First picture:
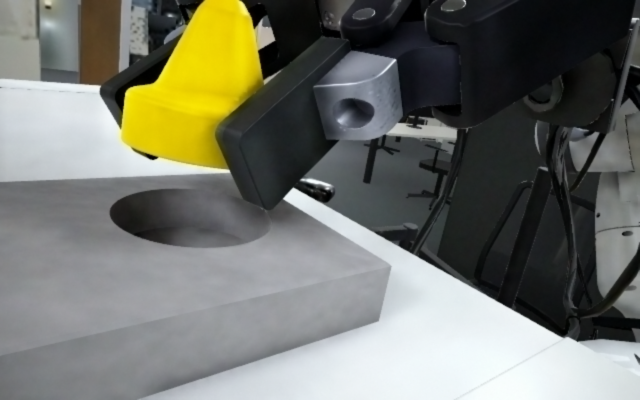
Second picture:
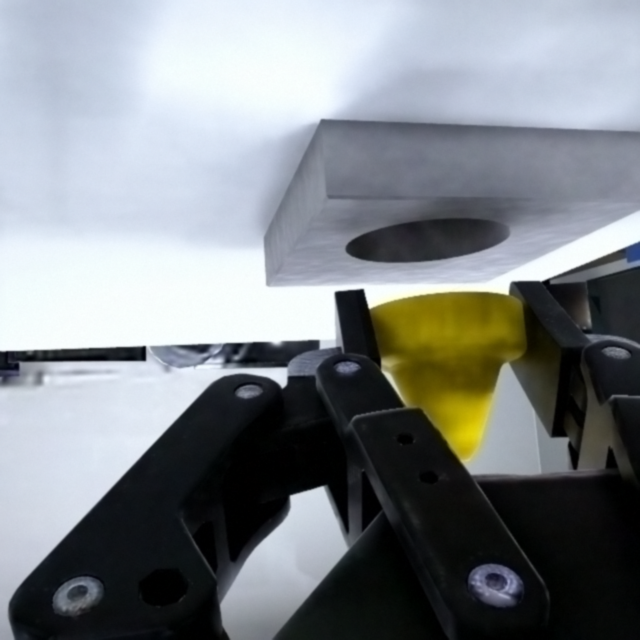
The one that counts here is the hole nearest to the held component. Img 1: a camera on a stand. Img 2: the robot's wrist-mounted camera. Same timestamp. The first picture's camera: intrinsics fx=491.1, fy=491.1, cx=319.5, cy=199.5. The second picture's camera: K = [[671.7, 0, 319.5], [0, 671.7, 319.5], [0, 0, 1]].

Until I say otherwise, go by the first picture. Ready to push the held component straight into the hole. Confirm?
Not yet. Swing the held component's back end 3 deg to the left and 4 deg nearer to the camera, pivoting on its leading end. Shift the held component 1.1 mm to the left and 1.3 mm further from the camera. Then guide it straight in.

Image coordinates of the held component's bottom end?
[204, 150]

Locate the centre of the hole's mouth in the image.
[194, 214]

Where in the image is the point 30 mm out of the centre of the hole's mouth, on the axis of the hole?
[205, 96]

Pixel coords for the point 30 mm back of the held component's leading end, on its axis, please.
[224, 22]

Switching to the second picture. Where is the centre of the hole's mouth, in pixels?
[426, 243]

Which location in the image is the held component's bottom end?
[439, 312]

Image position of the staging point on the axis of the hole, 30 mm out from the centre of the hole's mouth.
[437, 365]

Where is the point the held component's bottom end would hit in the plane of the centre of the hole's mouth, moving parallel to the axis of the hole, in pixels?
[433, 242]

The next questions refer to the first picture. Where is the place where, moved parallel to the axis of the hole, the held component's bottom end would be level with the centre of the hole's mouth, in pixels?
[198, 216]
